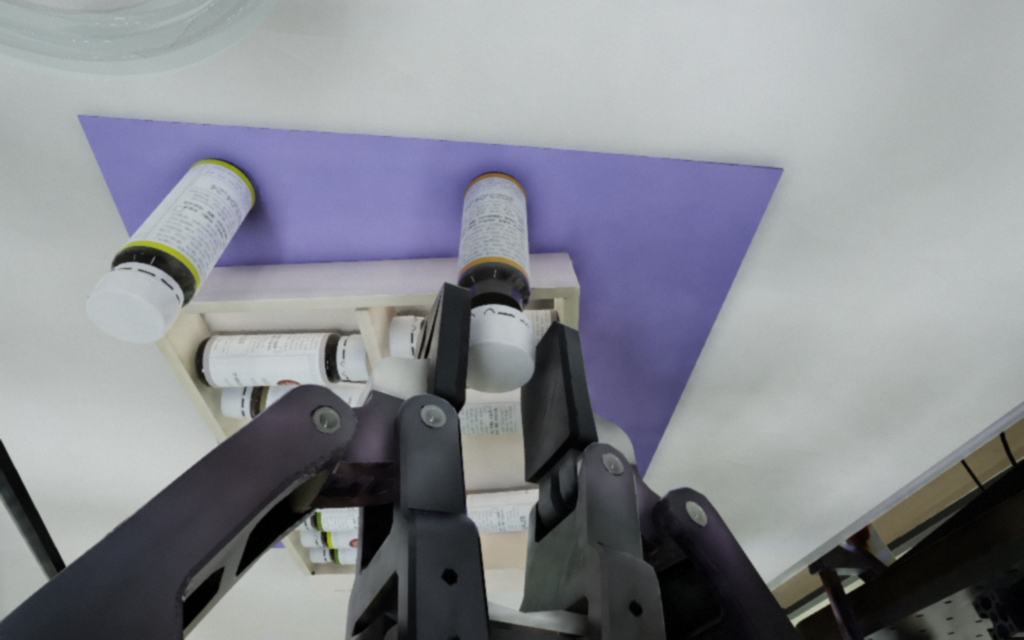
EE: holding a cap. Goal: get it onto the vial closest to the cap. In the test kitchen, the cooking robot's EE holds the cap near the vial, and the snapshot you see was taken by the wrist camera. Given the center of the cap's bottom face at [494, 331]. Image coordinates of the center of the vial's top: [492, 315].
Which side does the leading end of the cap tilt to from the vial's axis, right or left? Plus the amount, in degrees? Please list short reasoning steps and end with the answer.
Leading end at [494, 331]
10 mm back along its center line: [494, 358]
If it were straight, that would be at [494, 357]
The difference has a component of 0.3 px left
At about 3.84 px/mm, that's 0.3 / 3.84 = 0.1 mm
Its rear end leans asin(0.1 / 10) = 1° that way, so its leading end points right
Answer: 1 degree right

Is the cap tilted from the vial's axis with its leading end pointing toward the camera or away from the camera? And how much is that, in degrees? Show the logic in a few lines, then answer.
Leading end at [494, 331]
10 mm back along its center line: [494, 358]
If it were straight, that would be at [494, 357]
The difference has a component of 1.5 px away from the camera
At about 2.66 px/mm, that's 1.5 / 2.66 = 0.6 mm
Its rear end leans asin(0.6 / 10) = 3° that way, so its leading end points toward the camera
Answer: 3 degrees toward

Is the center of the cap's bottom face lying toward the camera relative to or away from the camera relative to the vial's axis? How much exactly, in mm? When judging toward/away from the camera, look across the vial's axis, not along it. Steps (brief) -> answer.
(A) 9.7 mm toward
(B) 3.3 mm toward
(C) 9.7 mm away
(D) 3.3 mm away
Leading end at [494, 331], vial at [492, 315]
Gap along the axis ≈ 17.3 mm
Pushed straight on, it lands at [495, 290]
Its miss has a component of 24.4 px toward the camera
Scale that way ≈ 2.51 px/mm
Offset = 24.4 / 2.51 = 9.7 mm
Answer: A
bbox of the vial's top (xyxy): [462, 292, 522, 336]
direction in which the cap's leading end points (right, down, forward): [0.00, -0.72, 0.70]
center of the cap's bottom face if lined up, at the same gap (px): [491, 355]
